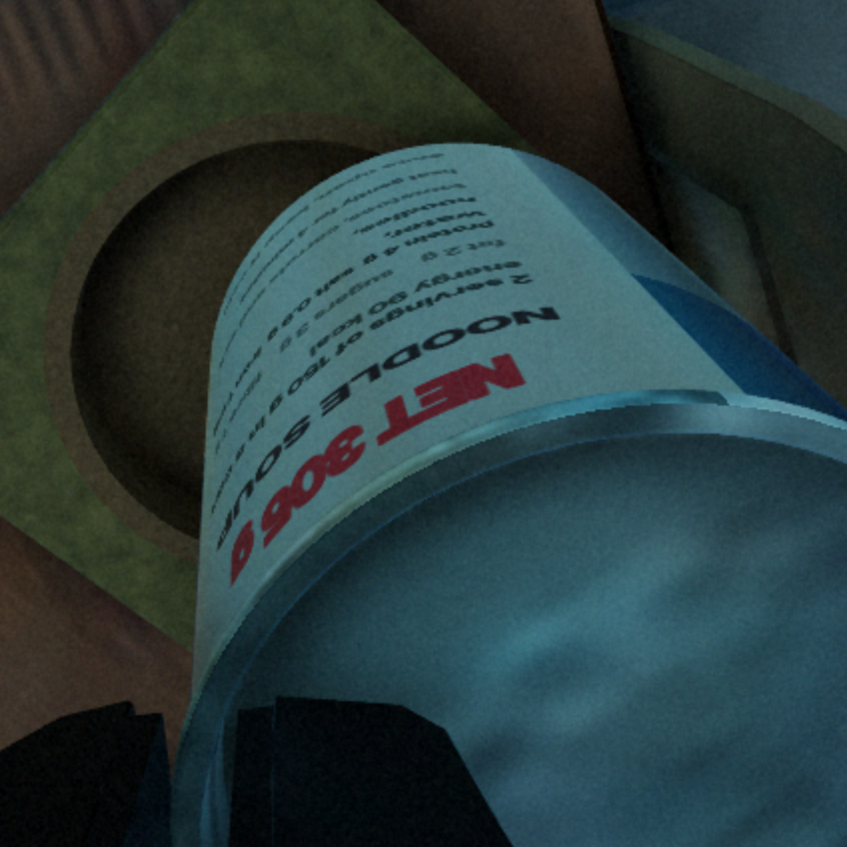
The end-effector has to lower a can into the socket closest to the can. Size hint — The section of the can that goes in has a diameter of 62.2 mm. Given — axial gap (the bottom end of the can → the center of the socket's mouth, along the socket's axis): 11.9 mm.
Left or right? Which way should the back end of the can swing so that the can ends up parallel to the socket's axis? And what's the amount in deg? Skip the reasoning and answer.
0°
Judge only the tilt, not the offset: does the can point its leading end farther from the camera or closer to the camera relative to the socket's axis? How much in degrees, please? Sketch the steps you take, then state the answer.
Leading end at [446, 373]
50 mm back along its center line: [535, 589]
If it were straight, that would be at [537, 579]
The difference has a component of 9.6 px farther from the camera
At about 9.39 px/mm, that's 9.6 / 9.39 = 1.0 mm
Its back end leans asin(1.0 / 50) = 1° that way, so its leading end points closer to the camera
Answer: closer, 1°
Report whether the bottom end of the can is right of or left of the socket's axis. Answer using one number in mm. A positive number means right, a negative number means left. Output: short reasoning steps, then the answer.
Leading end at [446, 373], socket at [297, 359]
Gap along the axis ≈ 11.9 mm
Pushed straight in, it lands at [432, 341]
Its miss has a component of 135.2 px right
Scale that way ≈ 7.09 px/mm
Offset = 135.2 / 7.09 = 19.1 mm
Answer: 19.1
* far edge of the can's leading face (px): [498, 569]
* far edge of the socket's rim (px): [354, 549]
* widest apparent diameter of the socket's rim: 447 px
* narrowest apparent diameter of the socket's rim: 415 px
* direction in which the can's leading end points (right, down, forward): [-0.08, -0.29, 0.95]
